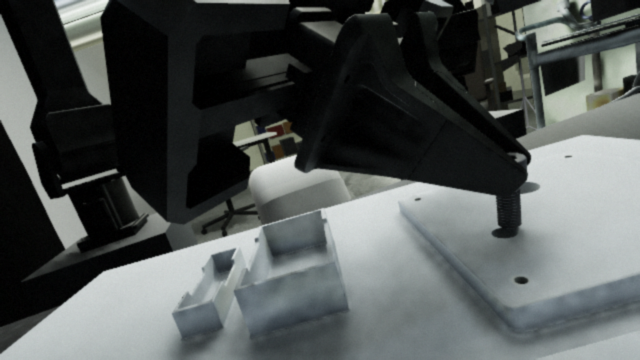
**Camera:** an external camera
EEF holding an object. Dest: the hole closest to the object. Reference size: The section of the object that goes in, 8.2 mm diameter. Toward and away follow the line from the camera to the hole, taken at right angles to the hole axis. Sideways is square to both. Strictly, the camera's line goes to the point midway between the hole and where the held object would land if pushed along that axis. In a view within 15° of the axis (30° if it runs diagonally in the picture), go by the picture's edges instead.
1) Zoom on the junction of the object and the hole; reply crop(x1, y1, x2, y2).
crop(450, 160, 550, 260)
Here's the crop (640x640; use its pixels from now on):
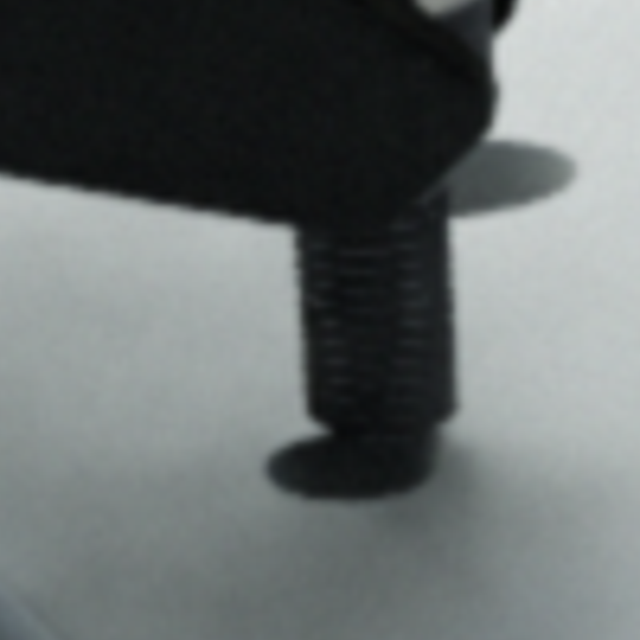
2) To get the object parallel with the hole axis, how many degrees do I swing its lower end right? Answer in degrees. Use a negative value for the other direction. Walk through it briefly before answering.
Lower end at [380, 409]
10 mm back along its center line: [372, 265]
If it were straight, that would be at [358, 261]
The difference has a component of 13.8 px right
At about 18.88 px/mm, that's 13.8 / 18.88 = 0.7 mm
Its tail end leans asin(0.7 / 10) = 4° that way, so its lower end points left
So: 4
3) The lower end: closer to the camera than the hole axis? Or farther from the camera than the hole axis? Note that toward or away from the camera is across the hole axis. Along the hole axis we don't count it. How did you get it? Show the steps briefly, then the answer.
Lower end at [380, 409], hole at [348, 464]
Gap along the axis ≈ 1.9 mm
Pushed straight in, it lands at [384, 435]
Its miss has a component of 27.1 px farther from the camera
Scale that way ≈ 7.43 px/mm
Offset = 27.1 / 7.43 = 3.6 mm
So: Farther
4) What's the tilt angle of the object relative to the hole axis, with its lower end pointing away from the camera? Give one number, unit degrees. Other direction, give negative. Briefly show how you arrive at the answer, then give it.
Lower end at [380, 409]
10 mm back along its center line: [372, 265]
If it were straight, that would be at [358, 261]
The difference has a component of 4.4 px closer to the camera
At about 6.3 px/mm, that's 4.4 / 6.3 = 0.7 mm
Its tail end leans asin(0.7 / 10) = 4° that way, so its lower end points farther from the camera
So: 4
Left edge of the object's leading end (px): [304, 409]
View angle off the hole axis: 63 degrees
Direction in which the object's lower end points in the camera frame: [0.24, 0.92, 0.31]
